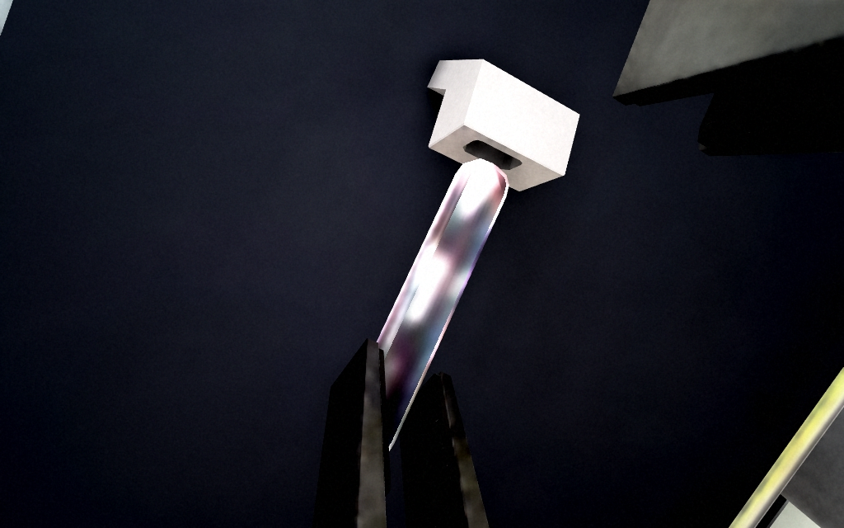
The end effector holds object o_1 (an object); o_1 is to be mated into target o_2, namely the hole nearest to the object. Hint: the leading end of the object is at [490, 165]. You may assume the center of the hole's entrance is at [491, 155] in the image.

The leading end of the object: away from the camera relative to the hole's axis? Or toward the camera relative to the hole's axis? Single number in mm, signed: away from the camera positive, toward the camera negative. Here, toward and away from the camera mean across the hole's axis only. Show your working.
Leading end at [490, 165], hole at [491, 155]
Gap along the axis ≈ 9.8 mm
Pushed straight in, it lands at [497, 140]
Its miss has a component of 16.5 px toward the camera
Scale that way ≈ 1.24 px/mm
Offset = 16.5 / 1.24 = 13.3 mm
So: -13.3
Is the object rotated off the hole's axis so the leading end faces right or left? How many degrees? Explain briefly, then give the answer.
Leading end at [490, 165]
50 mm back along its center line: [429, 297]
If it were straight, that would be at [450, 303]
The difference has a component of 22.8 px left
At about 3.05 px/mm, that's 22.8 / 3.05 = 7.5 mm
Its rear end leans asin(7.5 / 50) = 9° that way, so its leading end points right
So: 9° right
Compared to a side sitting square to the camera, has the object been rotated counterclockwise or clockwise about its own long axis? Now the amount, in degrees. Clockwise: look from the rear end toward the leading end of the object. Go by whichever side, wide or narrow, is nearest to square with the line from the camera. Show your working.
Across its leading end, its midline runs from [476, 156] to [503, 174]
Square to the camera, that would run from [474, 158] to [506, 172]
So it's rolled about 23° clockwise
So: 23° clockwise
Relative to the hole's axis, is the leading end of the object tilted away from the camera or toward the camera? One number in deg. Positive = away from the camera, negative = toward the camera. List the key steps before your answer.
If it were straight, the object would be seen about 66° from end-on
It's seen about 70° from end-on
Its rear end leans 70 - 66 = 4° away from the camera, so its leading end points toward the camera
So: -4
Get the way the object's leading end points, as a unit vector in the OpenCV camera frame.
[0.42, -0.90, 0.14]
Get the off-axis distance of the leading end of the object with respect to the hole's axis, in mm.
13.4
